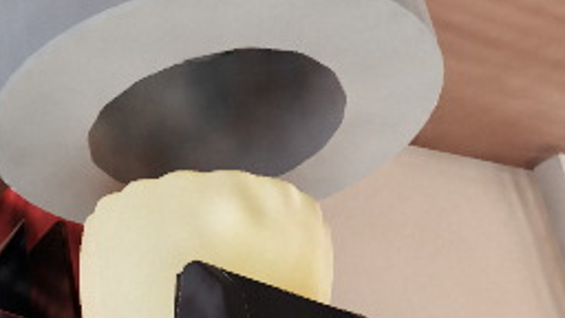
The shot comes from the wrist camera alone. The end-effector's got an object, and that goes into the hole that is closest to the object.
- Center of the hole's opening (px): x=221, y=127
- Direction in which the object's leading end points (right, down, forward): [0.01, -0.84, 0.54]
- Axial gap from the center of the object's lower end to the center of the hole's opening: 8.8 mm
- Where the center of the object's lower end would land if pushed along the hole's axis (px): x=199, y=167

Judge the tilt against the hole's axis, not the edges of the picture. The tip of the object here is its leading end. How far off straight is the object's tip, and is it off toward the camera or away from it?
2°, away from the camera

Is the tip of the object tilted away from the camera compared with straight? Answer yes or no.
yes

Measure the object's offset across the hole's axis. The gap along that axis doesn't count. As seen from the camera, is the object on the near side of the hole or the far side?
far

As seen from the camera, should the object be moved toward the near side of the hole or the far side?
near

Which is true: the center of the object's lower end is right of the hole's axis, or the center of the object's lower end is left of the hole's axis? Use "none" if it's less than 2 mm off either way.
Left

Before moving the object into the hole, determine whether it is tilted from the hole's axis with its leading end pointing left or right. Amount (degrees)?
11 degrees right

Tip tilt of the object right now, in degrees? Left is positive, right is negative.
-11°
